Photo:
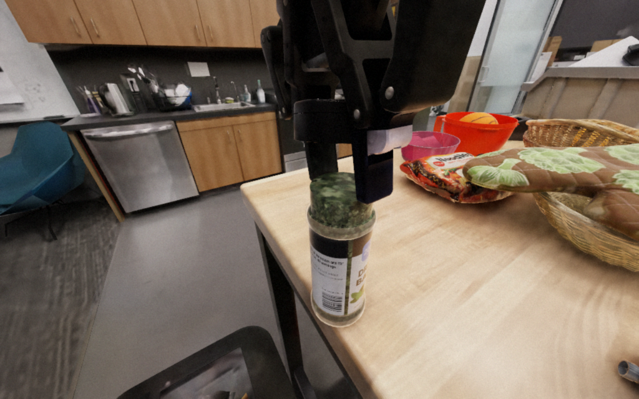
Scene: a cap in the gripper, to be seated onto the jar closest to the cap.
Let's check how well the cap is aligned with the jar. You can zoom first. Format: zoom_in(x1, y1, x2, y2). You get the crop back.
zoom_in(240, 60, 420, 240)
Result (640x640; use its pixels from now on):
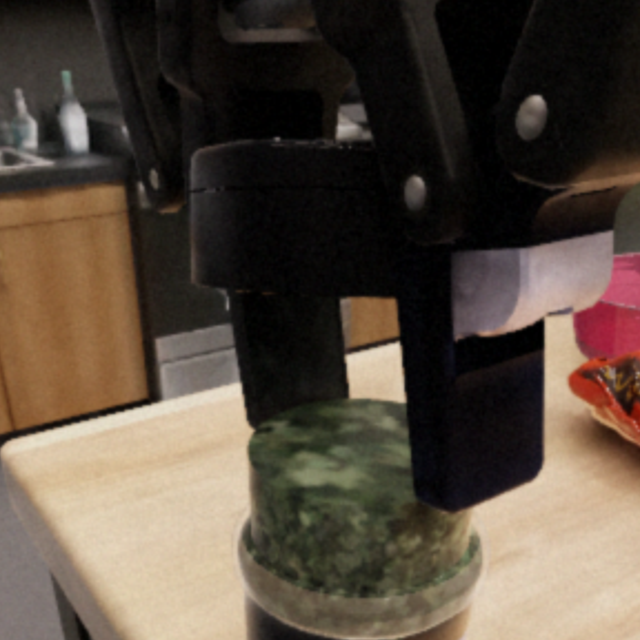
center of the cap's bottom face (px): (343, 286)
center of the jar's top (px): (362, 445)
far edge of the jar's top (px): (362, 398)
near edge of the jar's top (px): (361, 506)
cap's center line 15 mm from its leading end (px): (348, 189)
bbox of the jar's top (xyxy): [247, 398, 480, 506]
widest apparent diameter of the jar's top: 233 px
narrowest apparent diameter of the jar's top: 107 px
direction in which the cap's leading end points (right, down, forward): [-0.03, 0.95, 0.32]
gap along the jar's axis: 28 mm
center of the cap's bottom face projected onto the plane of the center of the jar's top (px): (340, 439)
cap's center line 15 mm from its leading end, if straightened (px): (345, 190)
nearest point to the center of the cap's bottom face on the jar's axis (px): (367, 291)
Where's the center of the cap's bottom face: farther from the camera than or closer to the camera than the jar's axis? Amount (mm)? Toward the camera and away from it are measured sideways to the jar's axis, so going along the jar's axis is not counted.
farther, 2 mm
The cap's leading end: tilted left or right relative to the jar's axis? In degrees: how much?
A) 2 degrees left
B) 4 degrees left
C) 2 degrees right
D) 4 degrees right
A
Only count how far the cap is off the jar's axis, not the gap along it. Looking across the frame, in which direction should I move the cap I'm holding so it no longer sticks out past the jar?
To the right.
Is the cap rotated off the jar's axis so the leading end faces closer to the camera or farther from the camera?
closer
